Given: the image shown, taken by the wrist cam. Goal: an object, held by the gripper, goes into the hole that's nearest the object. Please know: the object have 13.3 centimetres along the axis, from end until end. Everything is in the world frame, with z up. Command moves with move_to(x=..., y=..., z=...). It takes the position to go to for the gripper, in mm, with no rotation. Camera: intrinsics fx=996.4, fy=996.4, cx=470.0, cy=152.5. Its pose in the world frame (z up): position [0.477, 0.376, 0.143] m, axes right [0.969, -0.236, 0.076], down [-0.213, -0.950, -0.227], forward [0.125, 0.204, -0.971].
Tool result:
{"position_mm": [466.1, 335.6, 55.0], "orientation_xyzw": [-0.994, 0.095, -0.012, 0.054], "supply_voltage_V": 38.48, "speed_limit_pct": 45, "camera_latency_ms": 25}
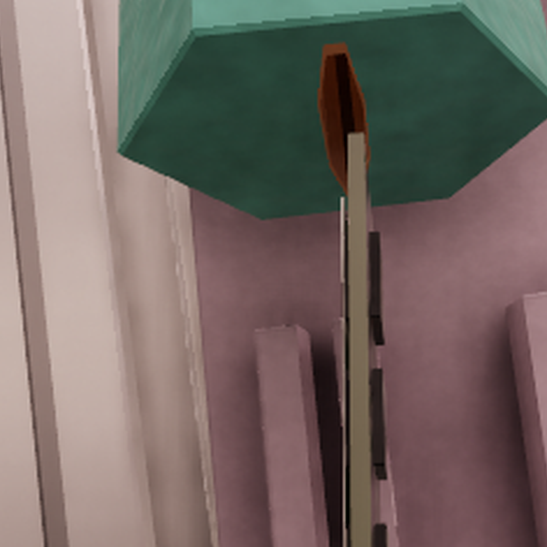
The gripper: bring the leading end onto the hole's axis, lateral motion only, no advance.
move_to(x=464.9, y=335.6, z=54.6)
